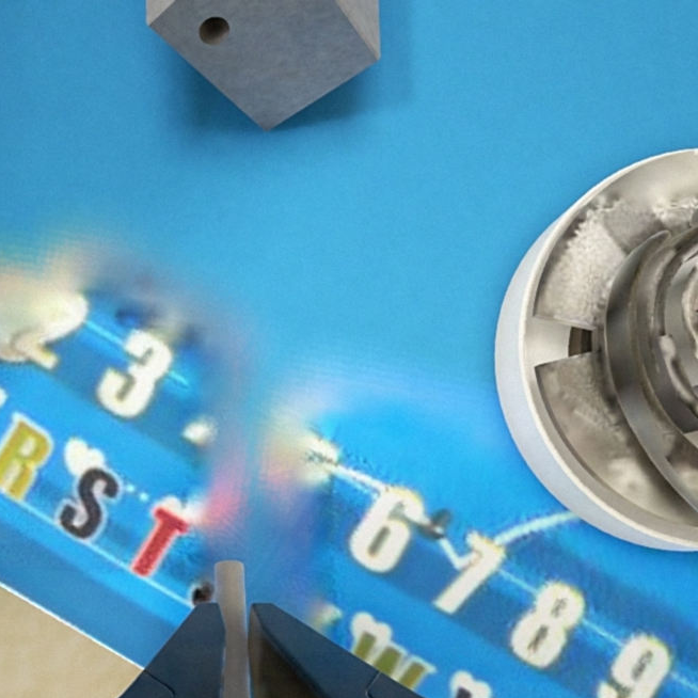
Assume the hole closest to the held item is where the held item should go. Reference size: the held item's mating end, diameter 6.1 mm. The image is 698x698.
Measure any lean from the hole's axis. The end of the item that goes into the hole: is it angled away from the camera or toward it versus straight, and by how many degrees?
Away from the camera, 21°

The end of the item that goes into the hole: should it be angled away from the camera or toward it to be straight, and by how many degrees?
Toward the camera, 21°

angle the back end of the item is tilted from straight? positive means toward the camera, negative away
+21°

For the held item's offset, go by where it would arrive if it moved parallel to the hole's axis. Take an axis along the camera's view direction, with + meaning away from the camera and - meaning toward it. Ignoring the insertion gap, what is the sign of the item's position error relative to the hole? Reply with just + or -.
-
